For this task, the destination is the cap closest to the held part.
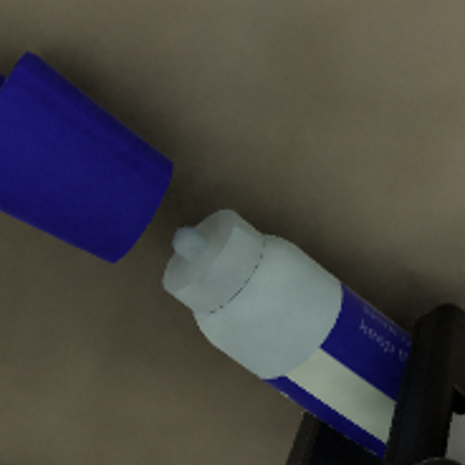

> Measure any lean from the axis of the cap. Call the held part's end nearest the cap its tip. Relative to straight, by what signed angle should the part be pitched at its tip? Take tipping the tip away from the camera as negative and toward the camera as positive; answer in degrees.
-4°
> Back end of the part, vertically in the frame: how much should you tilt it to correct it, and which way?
9°, up
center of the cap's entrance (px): [140, 211]
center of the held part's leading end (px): [176, 232]
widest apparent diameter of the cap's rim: 108 px
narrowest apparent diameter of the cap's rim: 24 px
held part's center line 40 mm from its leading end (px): [385, 389]
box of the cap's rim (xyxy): [111, 164, 170, 258]
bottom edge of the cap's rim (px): [112, 258]
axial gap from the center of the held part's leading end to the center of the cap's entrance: 5 mm
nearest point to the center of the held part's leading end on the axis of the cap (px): [177, 232]
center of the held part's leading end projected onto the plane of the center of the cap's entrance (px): [139, 210]
